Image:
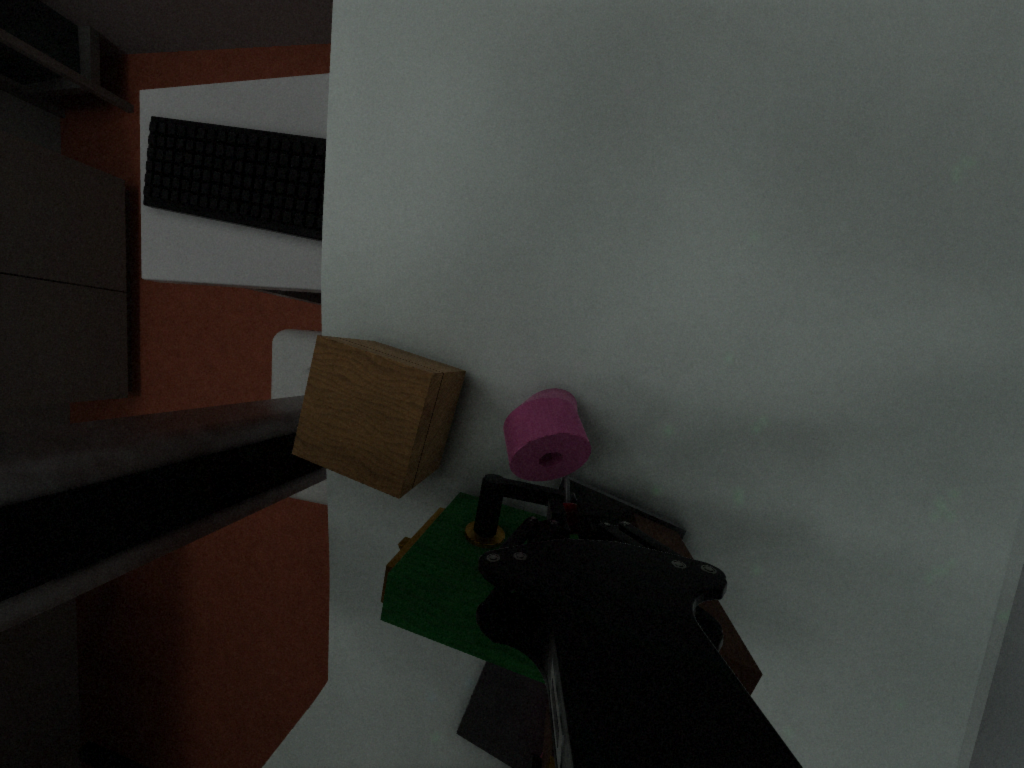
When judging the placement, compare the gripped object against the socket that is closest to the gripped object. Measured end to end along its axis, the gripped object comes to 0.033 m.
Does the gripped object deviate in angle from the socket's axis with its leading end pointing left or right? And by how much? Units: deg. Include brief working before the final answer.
Leading end at [566, 475]
20 mm back along its center line: [567, 509]
If it were straight, that would be at [576, 506]
The difference has a component of 8.9 px left
At about 1.71 px/mm, that's 8.9 / 1.71 = 5.2 mm
Its tail end leans asin(5.2 / 20) = 15° that way, so its leading end points right
=> Right, 15 degrees
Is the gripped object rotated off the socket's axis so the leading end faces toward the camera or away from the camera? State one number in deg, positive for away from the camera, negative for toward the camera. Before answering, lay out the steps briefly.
If it were straight, the gripped object would be seen about 62° from end-on
It's seen about 76° from end-on
Its tail end leans 76 - 62 = 14° away from the camera, so its leading end points toward the camera
=> -14
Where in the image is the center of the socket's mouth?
[550, 459]
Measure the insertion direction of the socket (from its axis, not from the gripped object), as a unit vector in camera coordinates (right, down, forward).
[-0.16, -0.68, 0.72]
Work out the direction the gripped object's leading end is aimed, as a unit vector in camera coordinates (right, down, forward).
[0.05, -0.86, 0.50]
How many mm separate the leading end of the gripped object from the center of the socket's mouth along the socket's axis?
13.4 mm
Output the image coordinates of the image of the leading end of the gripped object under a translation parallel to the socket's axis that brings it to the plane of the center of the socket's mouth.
[560, 457]
